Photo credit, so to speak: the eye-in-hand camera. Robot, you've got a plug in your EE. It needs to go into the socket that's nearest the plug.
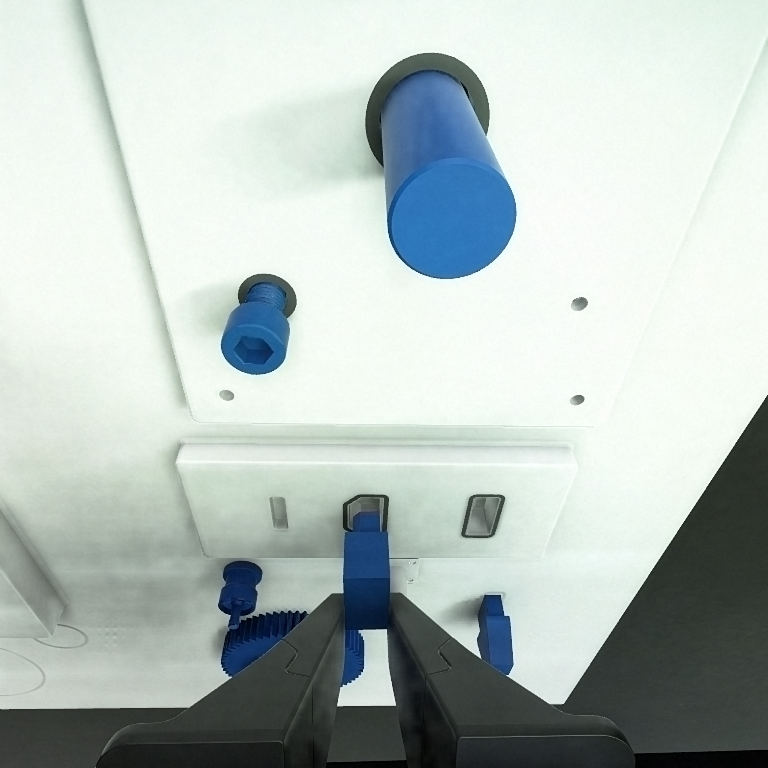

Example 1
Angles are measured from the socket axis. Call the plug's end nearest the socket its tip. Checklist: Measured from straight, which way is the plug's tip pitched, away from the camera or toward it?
The tip is pitched 10° away from the camera.
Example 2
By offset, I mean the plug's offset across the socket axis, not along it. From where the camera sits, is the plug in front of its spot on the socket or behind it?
in front
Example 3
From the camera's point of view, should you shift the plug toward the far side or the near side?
The far side
